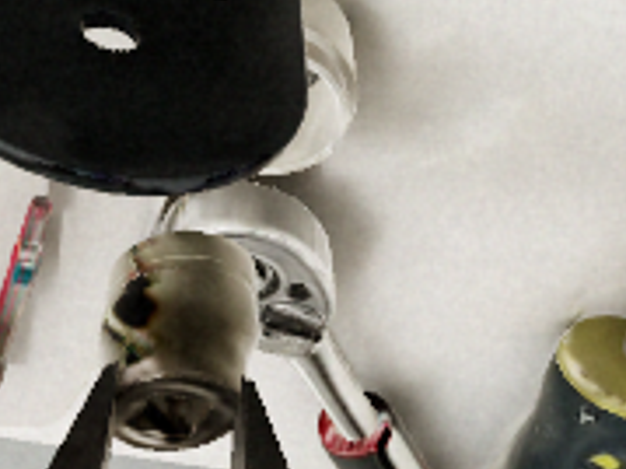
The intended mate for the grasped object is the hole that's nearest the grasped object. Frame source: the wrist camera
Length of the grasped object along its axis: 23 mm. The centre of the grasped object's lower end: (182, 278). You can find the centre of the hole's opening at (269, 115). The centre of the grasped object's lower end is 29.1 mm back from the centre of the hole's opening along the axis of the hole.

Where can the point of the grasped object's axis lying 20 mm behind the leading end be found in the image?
(173, 404)
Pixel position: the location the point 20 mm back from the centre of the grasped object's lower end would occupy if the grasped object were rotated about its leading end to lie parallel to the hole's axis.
(171, 405)
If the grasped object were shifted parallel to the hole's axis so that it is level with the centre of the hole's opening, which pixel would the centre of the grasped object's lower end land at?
(195, 136)
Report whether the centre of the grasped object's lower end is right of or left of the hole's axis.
left
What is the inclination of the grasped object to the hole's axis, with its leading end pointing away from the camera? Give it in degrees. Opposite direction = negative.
1
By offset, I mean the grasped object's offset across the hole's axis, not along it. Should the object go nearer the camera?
Yes
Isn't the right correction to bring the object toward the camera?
Yes
